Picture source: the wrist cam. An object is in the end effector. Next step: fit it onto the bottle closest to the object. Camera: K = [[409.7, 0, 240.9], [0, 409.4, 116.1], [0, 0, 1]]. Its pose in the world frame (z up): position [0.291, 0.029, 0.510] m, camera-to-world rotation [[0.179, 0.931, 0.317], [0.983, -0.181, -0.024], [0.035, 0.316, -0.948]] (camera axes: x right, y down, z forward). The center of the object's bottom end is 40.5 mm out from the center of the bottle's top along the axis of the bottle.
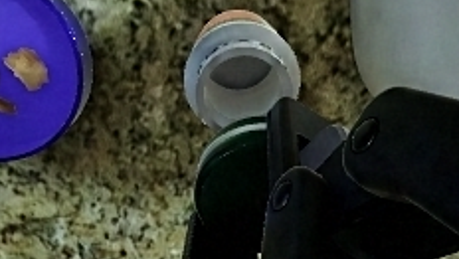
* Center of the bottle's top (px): (244, 95)
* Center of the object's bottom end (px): (265, 172)
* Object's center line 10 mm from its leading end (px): (265, 194)
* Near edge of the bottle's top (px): (235, 47)
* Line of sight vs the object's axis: 37°
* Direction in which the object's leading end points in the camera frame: [0.04, -0.48, 0.87]
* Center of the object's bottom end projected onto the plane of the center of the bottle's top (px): (255, 126)
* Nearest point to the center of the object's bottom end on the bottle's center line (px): (250, 133)
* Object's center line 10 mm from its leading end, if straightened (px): (268, 189)
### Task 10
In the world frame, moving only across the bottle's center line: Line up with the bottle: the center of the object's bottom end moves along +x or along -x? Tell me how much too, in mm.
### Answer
-x, 13.4 mm
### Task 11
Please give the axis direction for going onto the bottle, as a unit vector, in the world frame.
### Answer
[0.00, 0.00, -1.00]
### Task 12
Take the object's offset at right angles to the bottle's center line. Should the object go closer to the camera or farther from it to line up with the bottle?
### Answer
Closer
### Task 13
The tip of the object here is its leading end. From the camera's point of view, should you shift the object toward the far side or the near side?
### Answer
The near side
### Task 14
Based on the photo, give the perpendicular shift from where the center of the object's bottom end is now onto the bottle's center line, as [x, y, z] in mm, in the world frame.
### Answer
[-13.4, -2.1, 0.0]
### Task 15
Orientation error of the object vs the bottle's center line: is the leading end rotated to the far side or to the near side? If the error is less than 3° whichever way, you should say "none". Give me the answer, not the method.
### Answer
Near side
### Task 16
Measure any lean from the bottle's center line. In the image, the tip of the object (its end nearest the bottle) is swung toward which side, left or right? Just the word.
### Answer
right
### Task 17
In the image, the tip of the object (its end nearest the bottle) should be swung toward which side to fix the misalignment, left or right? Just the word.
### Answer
left
